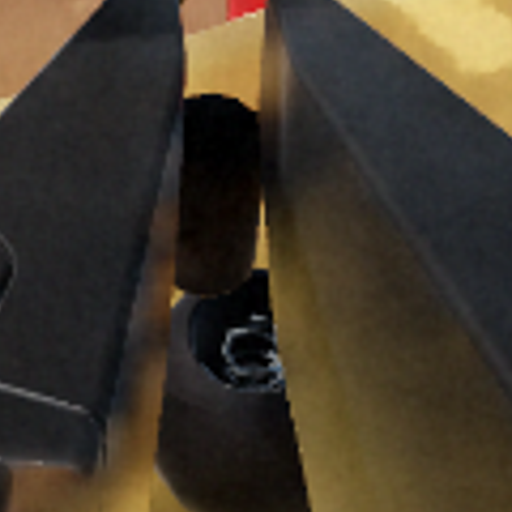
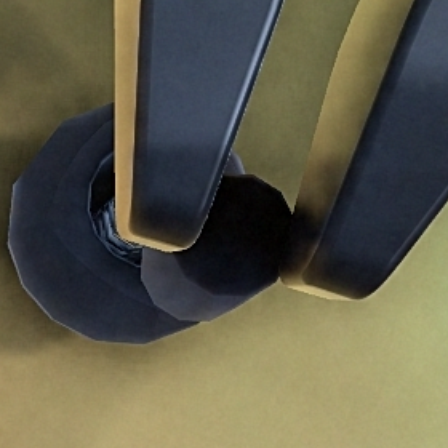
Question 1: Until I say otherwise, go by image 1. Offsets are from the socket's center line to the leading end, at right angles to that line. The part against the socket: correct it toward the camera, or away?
toward the camera
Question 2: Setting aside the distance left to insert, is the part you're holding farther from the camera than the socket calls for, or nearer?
Farther
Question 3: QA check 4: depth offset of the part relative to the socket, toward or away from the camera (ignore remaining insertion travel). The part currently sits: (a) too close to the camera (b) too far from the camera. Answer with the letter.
b
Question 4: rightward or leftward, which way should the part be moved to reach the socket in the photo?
rightward
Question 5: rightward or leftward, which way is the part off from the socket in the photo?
leftward
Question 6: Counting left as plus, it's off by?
3.6 mm
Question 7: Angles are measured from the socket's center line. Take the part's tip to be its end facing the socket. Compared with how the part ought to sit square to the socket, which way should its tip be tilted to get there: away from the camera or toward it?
Away from the camera
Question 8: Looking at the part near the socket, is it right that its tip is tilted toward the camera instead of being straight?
Yes
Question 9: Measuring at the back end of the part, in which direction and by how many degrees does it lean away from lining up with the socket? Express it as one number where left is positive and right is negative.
-6°
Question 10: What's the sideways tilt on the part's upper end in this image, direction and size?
Right, 6°
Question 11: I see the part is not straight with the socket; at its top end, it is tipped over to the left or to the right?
It is tipped to the right.
